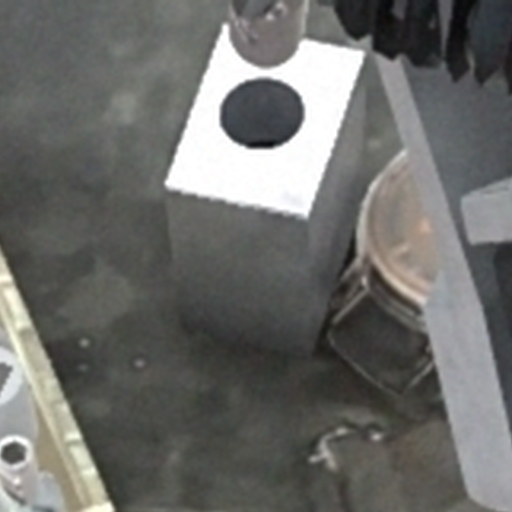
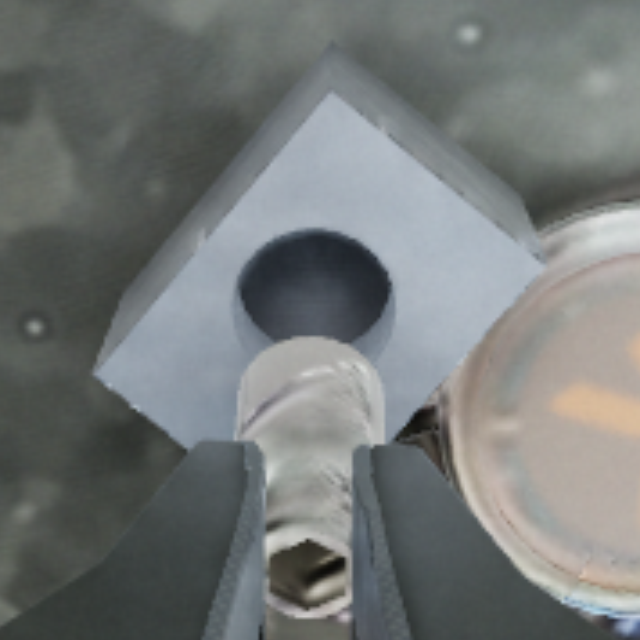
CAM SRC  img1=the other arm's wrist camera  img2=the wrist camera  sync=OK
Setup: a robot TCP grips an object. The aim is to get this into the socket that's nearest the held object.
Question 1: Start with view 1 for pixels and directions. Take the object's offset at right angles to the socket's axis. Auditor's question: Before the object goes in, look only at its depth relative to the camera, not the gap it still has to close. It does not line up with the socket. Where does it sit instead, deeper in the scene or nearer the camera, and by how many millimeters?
Nearer the camera, 2.8 mm
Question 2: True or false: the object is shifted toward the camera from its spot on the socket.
True
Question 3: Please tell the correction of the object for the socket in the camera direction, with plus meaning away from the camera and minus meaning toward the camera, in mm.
+2.8 mm
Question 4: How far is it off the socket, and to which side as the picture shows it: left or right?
1.0 mm to the right
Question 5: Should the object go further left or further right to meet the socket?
left
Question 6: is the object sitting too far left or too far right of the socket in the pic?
too far right
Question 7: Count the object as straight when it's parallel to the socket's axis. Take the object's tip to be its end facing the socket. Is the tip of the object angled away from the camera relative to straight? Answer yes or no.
yes
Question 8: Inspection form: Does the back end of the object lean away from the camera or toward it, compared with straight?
The back end leans 15.1° toward the camera.
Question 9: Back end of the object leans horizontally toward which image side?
Right
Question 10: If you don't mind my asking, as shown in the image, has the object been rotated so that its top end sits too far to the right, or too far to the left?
Its top end sits 5.8° too far to the right.
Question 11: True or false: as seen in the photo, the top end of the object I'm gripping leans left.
False
